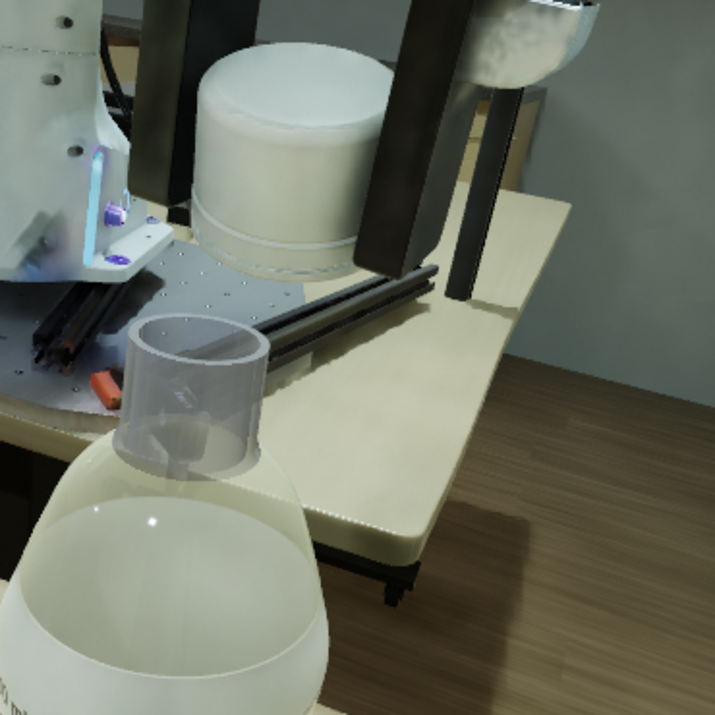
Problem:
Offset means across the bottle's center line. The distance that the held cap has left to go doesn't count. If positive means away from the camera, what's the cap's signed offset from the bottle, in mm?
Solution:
-6 mm

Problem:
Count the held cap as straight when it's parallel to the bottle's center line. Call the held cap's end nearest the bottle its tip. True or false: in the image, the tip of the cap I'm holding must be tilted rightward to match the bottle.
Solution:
False

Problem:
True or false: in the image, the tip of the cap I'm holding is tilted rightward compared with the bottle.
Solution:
True

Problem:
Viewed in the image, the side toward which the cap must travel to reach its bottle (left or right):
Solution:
Left

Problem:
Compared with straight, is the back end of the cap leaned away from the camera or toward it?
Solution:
Toward the camera
